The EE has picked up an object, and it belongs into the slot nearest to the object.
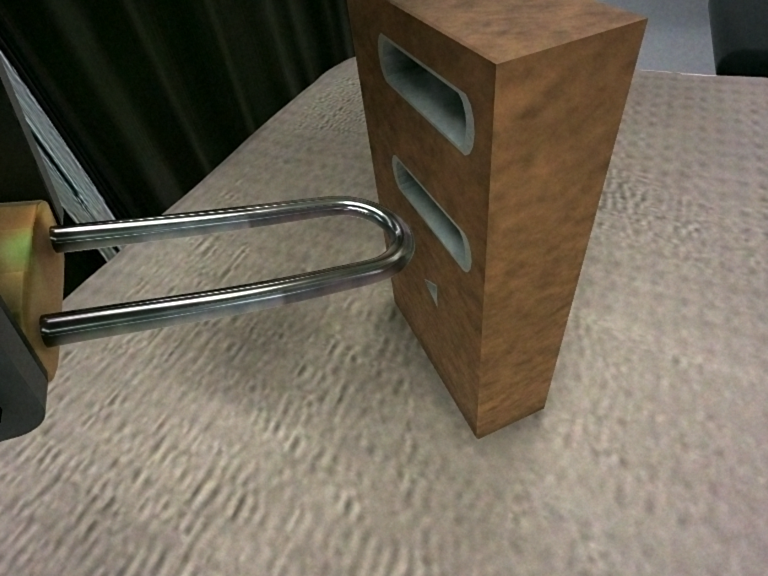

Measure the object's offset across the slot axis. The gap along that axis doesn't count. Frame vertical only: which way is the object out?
Toward the bottom
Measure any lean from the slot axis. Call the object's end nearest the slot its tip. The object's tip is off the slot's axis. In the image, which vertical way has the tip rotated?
Down
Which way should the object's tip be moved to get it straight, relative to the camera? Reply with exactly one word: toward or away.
toward
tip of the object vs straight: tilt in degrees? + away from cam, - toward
+12°
